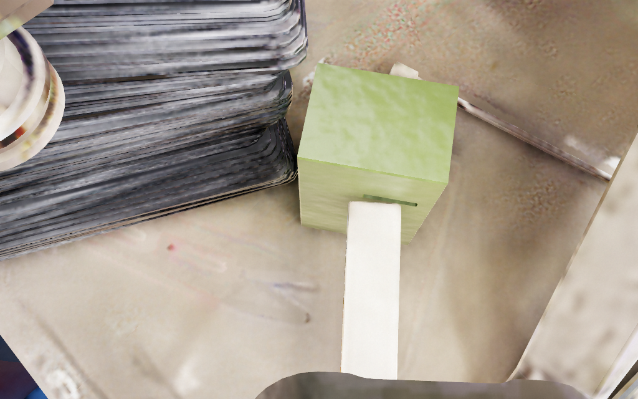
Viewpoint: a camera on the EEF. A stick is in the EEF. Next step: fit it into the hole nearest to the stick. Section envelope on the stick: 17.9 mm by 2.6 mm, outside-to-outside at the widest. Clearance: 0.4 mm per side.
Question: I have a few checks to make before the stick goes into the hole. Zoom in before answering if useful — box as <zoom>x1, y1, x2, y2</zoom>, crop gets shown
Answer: <zoom>240, 139, 500, 399</zoom>
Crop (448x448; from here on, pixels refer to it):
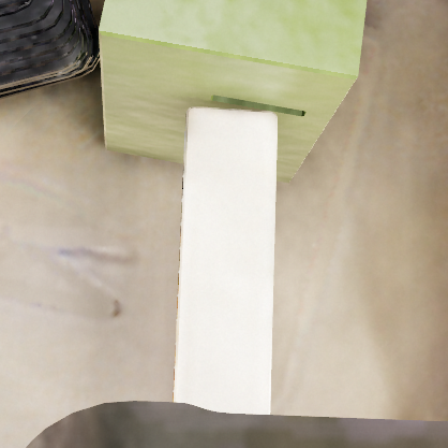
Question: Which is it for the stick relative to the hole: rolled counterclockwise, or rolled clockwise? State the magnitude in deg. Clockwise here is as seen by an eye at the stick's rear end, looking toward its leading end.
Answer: 3° clockwise
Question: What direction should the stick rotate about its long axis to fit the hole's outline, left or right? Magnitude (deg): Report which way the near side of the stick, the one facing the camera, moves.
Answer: 3° left
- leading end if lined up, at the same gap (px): (256, 113)
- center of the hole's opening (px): (257, 105)
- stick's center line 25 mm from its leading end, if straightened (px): (211, 233)
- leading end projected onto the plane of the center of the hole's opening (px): (233, 101)
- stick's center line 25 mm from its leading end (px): (227, 238)
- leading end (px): (231, 109)
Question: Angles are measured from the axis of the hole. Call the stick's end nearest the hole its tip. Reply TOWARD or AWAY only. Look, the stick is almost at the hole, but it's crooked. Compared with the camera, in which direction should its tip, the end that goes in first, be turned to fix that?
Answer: AWAY
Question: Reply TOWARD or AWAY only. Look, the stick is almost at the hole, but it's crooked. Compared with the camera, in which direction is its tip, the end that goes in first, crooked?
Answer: TOWARD
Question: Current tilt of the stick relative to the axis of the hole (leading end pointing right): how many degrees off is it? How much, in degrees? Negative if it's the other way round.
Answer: -7
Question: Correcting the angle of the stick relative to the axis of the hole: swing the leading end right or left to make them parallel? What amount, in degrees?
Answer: 7° right
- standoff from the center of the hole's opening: 1.7 mm
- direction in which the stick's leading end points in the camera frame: [0.05, -0.98, 0.20]
